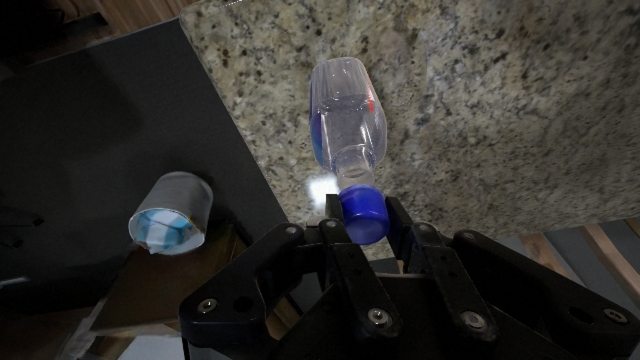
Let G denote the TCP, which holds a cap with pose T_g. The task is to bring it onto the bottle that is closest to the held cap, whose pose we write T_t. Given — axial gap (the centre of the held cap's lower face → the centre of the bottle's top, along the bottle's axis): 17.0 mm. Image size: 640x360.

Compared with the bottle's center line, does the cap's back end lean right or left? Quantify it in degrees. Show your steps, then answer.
Leading end at (359, 202)
20 mm back along its center line: (363, 226)
If it were straight, that would be at (363, 227)
The difference has a component of 0.2 px left
At about 1.76 px/mm, that's 0.2 / 1.76 = 0.1 mm
Its back end leans asin(0.1 / 20) = 0° that way
=> 0°
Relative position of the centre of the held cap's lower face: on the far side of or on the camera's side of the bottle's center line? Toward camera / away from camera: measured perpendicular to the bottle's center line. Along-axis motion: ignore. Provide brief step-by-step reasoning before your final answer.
Leading end at (359, 202), bottle at (356, 181)
Gap along the axis ≈ 17.0 mm
Pushed straight on, it lands at (356, 184)
Its miss has a component of 2.6 px away from the camera
Scale that way ≈ 1.1 px/mm
Offset = 2.6 / 1.1 = 2.4 mm
=> Far side
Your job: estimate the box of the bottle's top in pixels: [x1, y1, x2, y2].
[337, 167, 375, 195]
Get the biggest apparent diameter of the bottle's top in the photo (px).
38 px
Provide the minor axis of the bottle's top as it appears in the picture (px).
28 px
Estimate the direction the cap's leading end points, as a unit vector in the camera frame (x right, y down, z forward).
[0.00, -0.64, 0.77]
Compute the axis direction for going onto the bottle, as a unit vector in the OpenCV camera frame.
[-0.01, -0.65, 0.76]
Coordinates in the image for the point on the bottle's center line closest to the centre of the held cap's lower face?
(359, 199)
